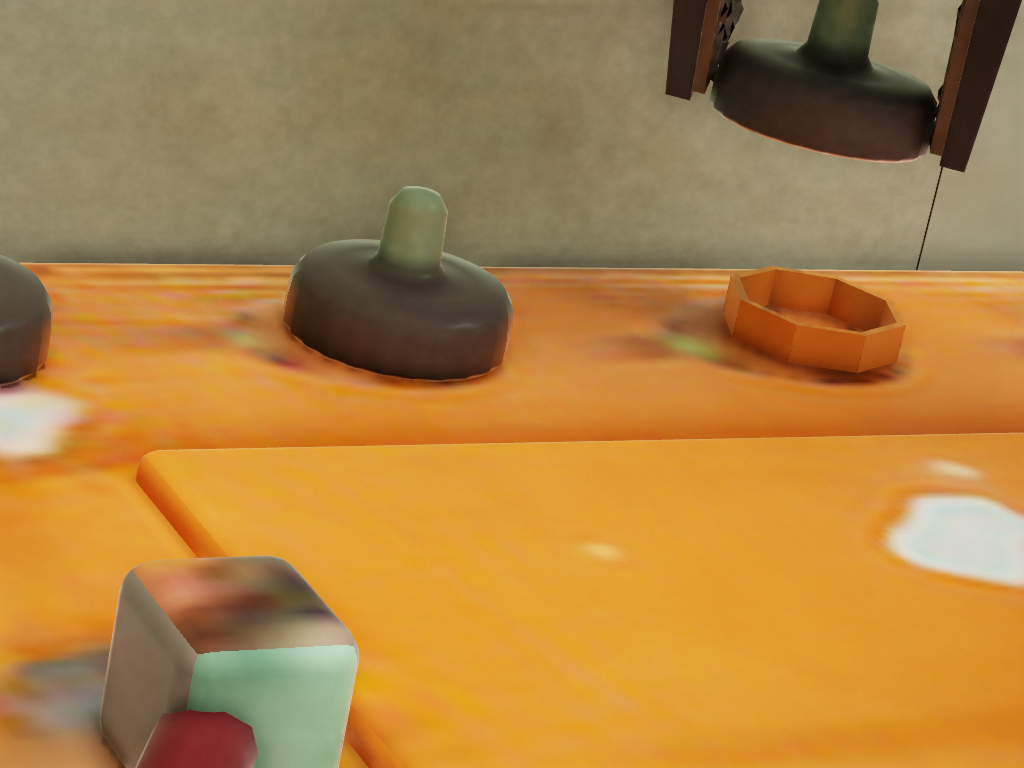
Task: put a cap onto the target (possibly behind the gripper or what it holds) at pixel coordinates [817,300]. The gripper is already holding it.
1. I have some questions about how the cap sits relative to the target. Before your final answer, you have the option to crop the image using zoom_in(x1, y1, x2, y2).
zoom_in(454, 0, 1024, 570)
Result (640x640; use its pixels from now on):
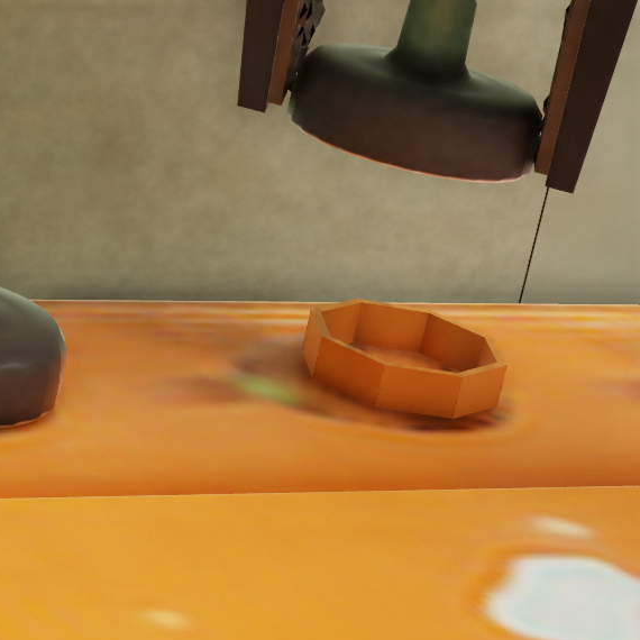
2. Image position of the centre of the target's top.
(408,336)
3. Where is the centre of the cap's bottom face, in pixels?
(407,145)
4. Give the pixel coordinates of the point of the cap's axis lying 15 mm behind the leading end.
(433,44)
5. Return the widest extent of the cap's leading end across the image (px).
251 px
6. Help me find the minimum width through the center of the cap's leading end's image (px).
51 px
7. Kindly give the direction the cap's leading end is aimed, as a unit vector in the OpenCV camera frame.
[-0.21, 0.93, 0.30]
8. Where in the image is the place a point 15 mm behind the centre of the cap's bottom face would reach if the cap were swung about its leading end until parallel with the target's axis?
(431,45)
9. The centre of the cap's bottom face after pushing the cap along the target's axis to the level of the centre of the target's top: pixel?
(358,355)
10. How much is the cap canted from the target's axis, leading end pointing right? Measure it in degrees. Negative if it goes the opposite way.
-1.0
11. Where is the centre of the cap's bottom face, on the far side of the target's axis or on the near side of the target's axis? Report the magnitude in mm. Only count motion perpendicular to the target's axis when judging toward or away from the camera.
Near side, 13.6 mm
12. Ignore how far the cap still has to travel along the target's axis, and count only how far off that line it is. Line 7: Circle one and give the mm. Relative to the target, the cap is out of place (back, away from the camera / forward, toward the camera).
Forward, toward the camera, 13.6 mm
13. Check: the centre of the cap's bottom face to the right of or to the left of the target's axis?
Left
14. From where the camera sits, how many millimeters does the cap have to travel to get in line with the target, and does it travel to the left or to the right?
6.5 mm, to the right
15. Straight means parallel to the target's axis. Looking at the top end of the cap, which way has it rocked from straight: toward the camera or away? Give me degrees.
Away from the camera, 3.7°
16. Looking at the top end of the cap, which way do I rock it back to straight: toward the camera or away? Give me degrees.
Toward the camera, 3.7°
